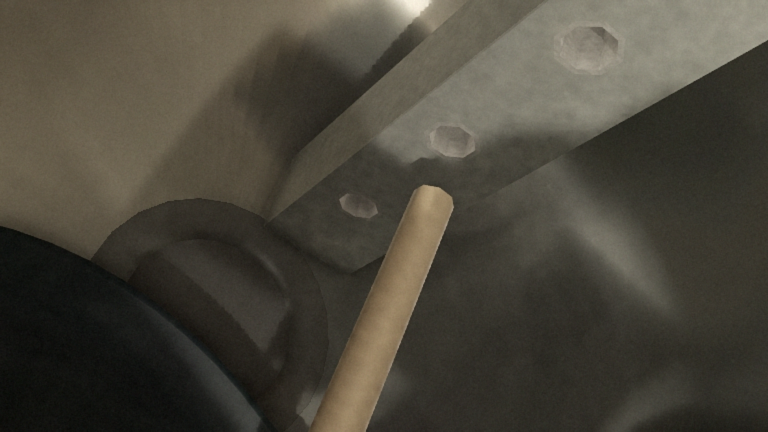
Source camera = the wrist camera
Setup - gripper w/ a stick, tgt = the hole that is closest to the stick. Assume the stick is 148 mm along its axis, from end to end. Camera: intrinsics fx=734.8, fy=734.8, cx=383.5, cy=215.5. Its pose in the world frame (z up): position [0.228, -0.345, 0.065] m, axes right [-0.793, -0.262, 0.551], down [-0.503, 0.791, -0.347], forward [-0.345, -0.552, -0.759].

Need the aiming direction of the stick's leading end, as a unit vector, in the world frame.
[-0.07, -1.00, 0.06]
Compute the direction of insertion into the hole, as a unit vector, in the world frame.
[0.00, -1.00, 0.00]
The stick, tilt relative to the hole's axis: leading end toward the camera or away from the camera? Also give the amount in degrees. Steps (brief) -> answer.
If it were straight, the stick would be seen about 54° from end-on
It's seen about 55° from end-on
Its back end leans 55 - 54 = 1° away from the camera, so its leading end points toward the camera
Answer: toward, 1°
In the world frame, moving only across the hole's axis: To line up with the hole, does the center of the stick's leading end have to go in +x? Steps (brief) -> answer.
Move right ≈ 0.5 mm, along [-0.88, 0.00, 0.48]
Move away from the camera ≈ 4.8 mm, along [-0.48, 0.00, -0.88]
x: 0.5 × -0.88 + 4.8 × -0.48 = -2.7 mm
Answer: no
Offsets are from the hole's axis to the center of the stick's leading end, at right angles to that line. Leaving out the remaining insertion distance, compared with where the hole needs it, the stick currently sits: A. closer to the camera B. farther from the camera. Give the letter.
A
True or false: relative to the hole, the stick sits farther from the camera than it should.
False
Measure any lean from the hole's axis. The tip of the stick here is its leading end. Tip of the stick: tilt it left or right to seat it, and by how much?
Left by 5°
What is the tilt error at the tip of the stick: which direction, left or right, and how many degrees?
Right, 5°
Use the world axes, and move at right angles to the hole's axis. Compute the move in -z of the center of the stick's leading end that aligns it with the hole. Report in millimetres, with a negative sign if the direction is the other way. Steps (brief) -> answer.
Move right ≈ 0.5 mm, along [-0.88, 0.00, 0.48]
Move away from the camera ≈ 4.8 mm, along [-0.48, 0.00, -0.88]
z: 0.5 × 0.48 + 4.8 × -0.88 = -4.0 mm
Answer: 4.0
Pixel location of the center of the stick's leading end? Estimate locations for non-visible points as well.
x=433, y=198
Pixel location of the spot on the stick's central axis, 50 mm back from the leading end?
x=361, y=372
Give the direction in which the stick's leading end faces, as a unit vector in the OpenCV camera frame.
[0.35, -0.77, 0.53]
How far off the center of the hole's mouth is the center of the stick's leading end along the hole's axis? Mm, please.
23.9 mm
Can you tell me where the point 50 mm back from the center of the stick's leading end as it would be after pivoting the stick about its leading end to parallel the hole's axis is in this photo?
x=382, y=378
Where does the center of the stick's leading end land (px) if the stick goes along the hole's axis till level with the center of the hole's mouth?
x=453, y=130
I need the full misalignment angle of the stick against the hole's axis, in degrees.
5°
